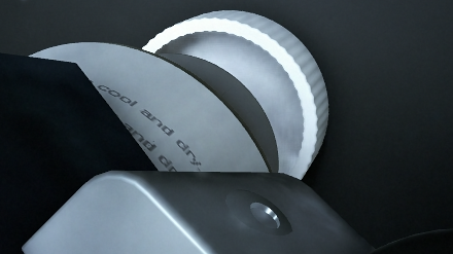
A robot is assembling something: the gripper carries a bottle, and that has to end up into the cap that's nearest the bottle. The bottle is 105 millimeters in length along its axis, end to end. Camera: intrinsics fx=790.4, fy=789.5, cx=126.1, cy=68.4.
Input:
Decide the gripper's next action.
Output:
Swing the bottle's tail end 2° right and 4° up in the image, pivoting on its leading end. Move the bottle 0.7 mm up in the image. Then guide it straight in.
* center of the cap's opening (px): (213, 119)
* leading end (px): (177, 152)
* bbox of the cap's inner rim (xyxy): [130, 31, 304, 206]
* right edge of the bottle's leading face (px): (278, 166)
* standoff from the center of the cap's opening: 20.4 mm
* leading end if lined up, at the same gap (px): (178, 148)
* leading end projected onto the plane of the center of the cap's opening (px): (213, 123)
